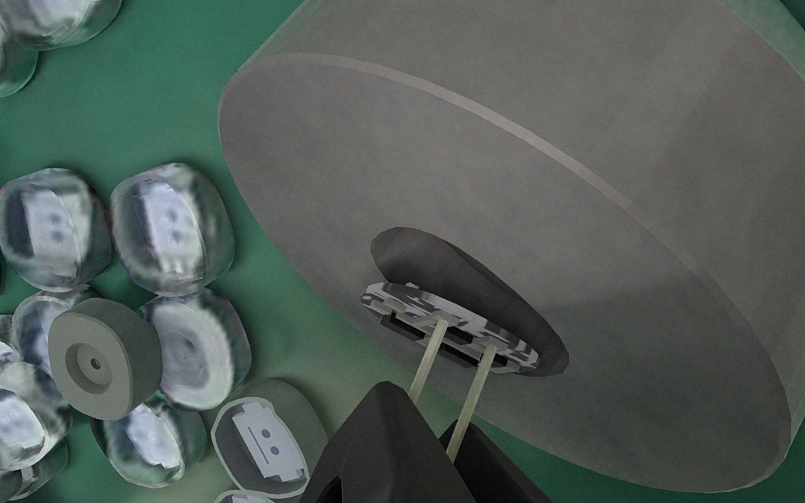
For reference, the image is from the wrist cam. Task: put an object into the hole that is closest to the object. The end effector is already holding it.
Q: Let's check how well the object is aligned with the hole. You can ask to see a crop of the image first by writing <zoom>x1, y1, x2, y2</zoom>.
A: <zoom>230, 83, 650, 503</zoom>
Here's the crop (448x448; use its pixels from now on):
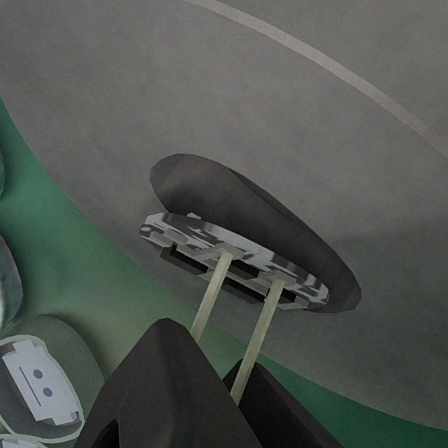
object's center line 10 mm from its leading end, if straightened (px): (195, 310)
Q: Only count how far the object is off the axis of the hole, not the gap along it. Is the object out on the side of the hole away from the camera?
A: Yes
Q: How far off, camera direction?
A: 1.8 mm too far from the camera.
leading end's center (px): (237, 250)
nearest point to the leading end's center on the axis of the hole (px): (243, 248)
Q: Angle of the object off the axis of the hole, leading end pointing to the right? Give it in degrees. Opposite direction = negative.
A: -12
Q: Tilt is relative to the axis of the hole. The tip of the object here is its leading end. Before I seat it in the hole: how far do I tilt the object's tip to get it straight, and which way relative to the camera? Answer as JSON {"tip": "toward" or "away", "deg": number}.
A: {"tip": "away", "deg": 5}
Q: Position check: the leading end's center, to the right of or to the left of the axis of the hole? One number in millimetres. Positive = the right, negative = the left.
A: -0.5
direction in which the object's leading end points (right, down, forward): [0.38, -0.87, 0.31]
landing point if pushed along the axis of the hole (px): (245, 239)
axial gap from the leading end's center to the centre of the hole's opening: 1.8 mm
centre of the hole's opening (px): (251, 237)
